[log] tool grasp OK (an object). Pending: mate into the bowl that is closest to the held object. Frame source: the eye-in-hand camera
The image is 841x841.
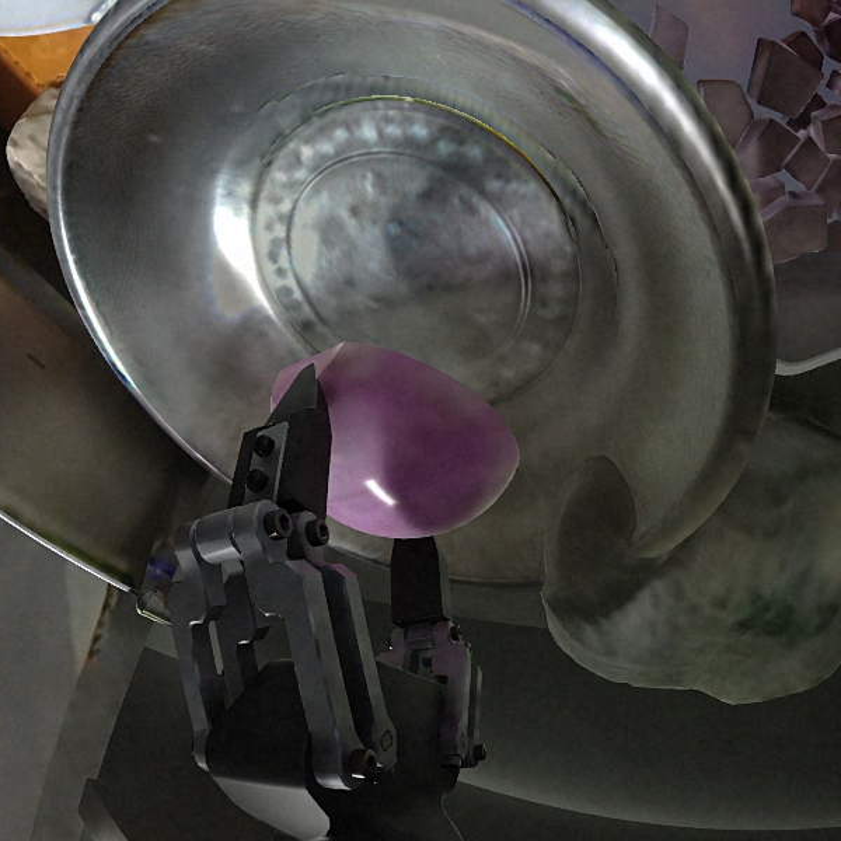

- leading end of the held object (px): (392, 426)
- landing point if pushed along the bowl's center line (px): (415, 365)
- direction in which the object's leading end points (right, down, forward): [0.42, -0.82, 0.39]
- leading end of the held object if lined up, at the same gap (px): (289, 404)
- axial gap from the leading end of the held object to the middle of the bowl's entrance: 30.5 mm
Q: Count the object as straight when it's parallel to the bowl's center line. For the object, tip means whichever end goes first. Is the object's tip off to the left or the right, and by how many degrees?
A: The right, 6°
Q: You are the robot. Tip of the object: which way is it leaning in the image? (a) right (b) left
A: a
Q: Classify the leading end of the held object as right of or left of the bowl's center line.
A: right
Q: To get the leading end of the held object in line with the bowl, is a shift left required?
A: yes
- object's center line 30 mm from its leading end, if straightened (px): (365, 499)
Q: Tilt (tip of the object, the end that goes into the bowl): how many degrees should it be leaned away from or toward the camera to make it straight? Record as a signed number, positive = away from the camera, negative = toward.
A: 6°
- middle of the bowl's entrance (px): (319, 348)
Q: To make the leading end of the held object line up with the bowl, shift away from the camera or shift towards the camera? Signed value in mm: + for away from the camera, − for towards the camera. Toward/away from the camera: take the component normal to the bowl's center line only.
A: 17.1
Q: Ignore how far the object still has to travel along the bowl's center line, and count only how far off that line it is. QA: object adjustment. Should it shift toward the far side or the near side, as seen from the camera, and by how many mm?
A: Far side, 17.1 mm
